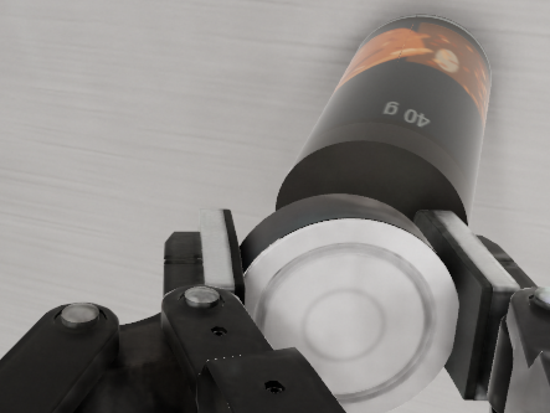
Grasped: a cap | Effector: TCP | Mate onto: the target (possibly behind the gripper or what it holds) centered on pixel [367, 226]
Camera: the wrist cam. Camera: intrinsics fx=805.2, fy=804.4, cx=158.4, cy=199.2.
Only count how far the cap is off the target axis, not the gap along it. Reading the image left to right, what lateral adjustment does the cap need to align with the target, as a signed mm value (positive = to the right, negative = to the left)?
+2.3 mm
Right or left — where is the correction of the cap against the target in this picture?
Right
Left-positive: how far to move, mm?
-2.3 mm
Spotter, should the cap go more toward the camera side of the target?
Yes
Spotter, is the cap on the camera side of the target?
No
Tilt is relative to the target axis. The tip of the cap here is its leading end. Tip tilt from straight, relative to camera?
15° away from the camera.
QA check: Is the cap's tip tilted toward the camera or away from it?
The tip is tilted 15° away from the camera.
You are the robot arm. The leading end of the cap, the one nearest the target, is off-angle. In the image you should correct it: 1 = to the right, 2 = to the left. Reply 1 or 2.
1
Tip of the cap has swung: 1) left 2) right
1
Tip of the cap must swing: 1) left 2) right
2
